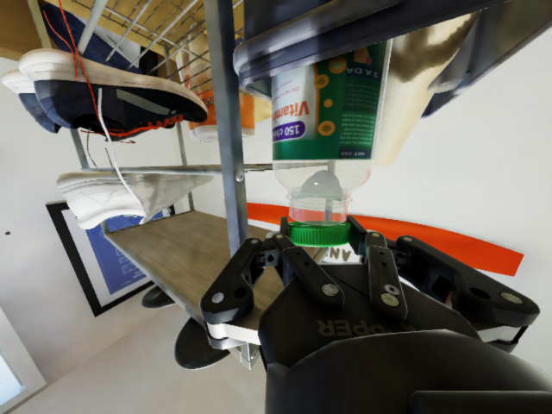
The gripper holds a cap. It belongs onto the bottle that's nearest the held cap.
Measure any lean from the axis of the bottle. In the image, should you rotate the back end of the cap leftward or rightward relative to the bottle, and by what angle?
Leftward, 5°
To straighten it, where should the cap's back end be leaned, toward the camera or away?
It should be leaned away from the camera.
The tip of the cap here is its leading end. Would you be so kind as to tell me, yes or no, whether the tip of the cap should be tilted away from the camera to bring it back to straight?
No
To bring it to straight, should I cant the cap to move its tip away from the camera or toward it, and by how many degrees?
Tip toward the camera, 16°
